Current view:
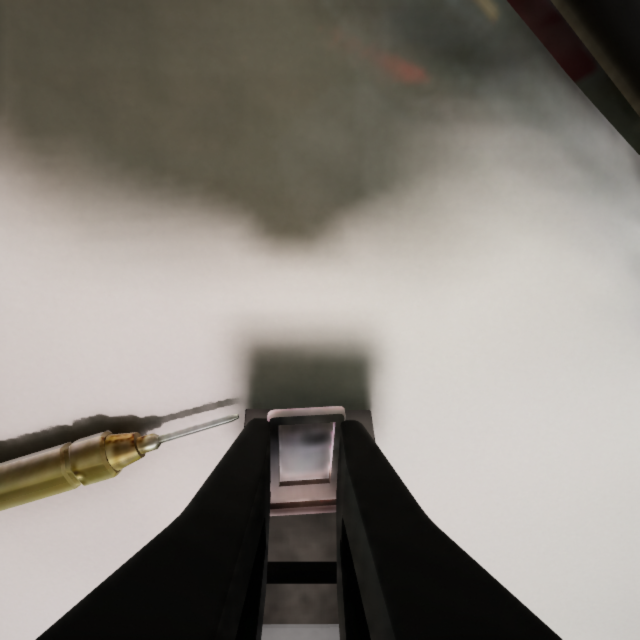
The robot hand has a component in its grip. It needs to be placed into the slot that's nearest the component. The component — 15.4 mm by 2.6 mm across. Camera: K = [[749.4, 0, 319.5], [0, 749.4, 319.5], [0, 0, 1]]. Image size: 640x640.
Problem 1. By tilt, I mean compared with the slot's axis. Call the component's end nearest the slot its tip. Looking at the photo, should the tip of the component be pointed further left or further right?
It should be pointed further left.

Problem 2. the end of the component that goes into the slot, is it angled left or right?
right

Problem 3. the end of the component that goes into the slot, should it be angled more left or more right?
left

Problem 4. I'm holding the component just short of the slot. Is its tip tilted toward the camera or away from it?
Away from the camera.

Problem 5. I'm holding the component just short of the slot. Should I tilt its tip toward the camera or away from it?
Toward the camera.

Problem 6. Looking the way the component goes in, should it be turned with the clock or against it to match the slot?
With it

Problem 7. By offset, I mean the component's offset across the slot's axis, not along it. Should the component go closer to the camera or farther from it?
Farther

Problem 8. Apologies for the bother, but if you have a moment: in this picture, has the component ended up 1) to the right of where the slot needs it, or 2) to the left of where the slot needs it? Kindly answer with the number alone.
2

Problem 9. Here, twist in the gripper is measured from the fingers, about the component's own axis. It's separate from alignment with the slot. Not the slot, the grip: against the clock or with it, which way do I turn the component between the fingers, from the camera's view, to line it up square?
with

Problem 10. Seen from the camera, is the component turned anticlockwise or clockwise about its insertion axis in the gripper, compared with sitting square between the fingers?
Anticlockwise

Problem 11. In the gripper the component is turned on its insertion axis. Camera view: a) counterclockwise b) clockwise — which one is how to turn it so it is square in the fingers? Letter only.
b
